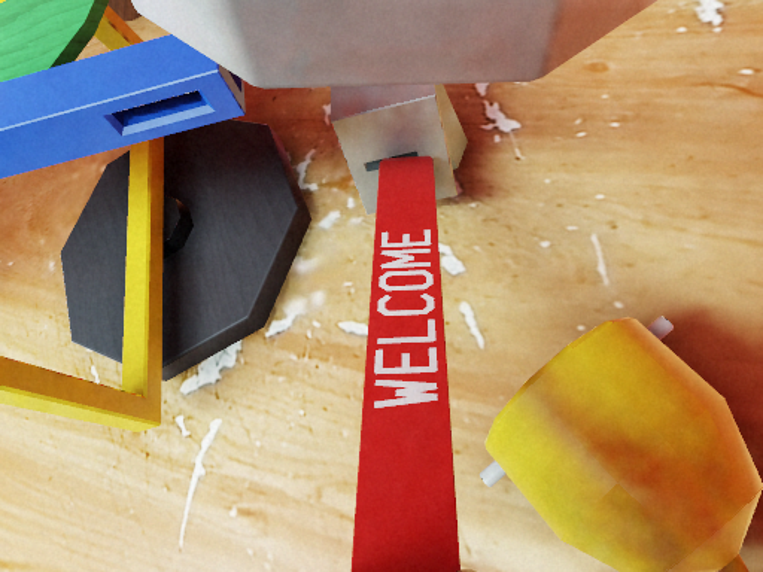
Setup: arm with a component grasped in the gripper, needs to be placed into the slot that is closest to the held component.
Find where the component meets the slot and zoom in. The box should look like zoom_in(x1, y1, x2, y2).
zoom_in(290, 80, 530, 320)
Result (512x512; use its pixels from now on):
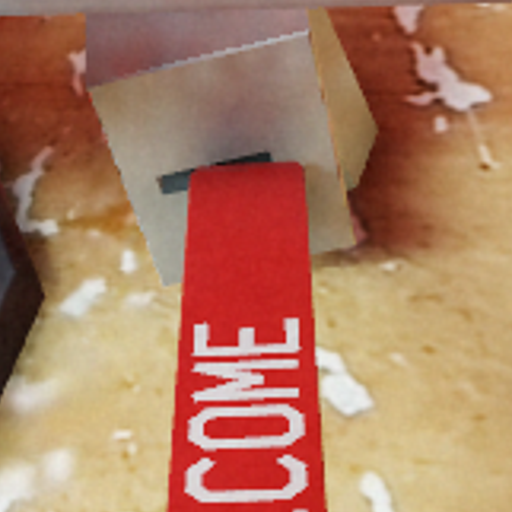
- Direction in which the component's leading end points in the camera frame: [0.03, -0.64, 0.77]

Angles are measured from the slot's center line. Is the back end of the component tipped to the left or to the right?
left

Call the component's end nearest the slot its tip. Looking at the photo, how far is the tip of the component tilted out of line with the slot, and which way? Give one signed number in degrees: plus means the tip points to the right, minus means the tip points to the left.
4°
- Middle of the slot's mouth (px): (215, 173)
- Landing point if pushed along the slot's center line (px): (247, 164)
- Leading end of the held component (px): (247, 167)
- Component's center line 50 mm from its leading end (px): (247, 350)

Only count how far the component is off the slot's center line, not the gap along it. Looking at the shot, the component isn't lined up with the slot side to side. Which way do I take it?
Left

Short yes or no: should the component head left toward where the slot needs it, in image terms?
Yes
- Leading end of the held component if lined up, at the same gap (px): (215, 175)
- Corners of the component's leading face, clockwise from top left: (194, 164), (299, 157), (300, 169), (195, 176)

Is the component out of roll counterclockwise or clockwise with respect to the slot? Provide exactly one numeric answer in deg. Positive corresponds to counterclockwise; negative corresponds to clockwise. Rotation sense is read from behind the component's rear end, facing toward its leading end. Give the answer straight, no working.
-9

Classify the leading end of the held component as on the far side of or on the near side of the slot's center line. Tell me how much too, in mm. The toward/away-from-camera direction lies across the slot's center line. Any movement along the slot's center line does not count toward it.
Near side, 1.1 mm

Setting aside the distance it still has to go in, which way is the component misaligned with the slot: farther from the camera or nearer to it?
Nearer
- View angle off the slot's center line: 40°

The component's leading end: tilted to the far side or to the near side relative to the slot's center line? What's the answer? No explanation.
Far side

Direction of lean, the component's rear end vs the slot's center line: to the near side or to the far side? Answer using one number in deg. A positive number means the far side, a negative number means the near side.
-12
